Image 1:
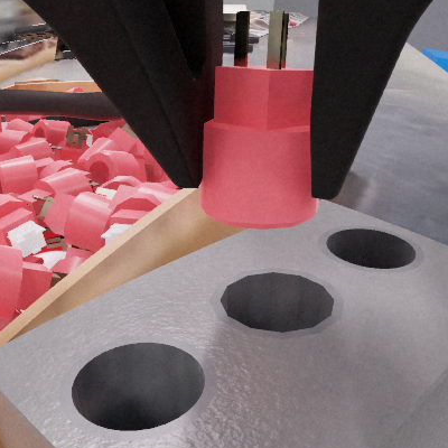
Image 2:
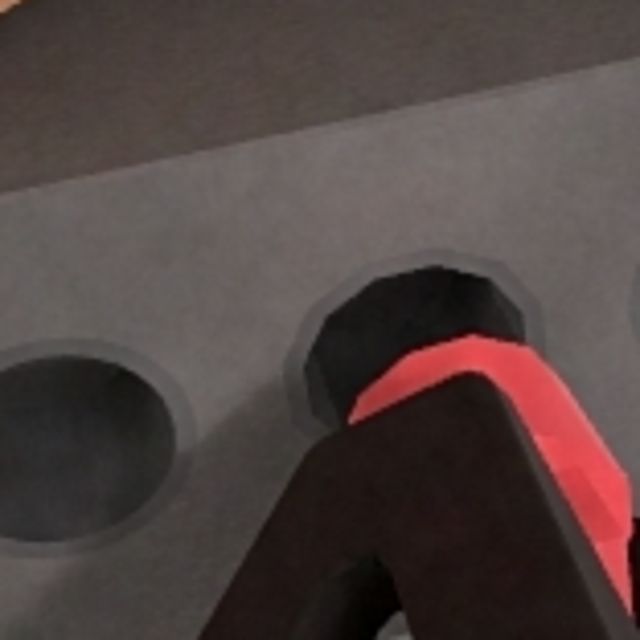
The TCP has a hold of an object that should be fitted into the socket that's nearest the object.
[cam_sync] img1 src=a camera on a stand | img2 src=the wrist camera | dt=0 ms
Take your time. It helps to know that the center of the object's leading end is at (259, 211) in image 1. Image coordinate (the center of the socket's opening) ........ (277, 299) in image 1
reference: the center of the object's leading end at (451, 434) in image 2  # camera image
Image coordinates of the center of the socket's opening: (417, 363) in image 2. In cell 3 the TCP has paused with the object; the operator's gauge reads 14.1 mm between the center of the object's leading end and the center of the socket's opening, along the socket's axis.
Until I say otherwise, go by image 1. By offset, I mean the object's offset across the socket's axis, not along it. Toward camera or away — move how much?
2.0 mm toward the camera.

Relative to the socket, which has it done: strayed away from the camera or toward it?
away

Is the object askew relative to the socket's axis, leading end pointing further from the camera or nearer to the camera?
nearer

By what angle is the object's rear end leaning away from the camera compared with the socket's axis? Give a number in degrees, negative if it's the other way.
4.7

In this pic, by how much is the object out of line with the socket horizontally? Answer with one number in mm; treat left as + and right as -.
+3.5 mm

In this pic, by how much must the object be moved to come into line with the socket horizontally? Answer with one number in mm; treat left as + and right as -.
-3.5 mm
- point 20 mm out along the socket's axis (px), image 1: (284, 179)
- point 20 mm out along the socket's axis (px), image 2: (488, 523)
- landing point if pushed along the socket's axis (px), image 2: (403, 325)
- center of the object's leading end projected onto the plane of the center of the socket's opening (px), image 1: (256, 292)
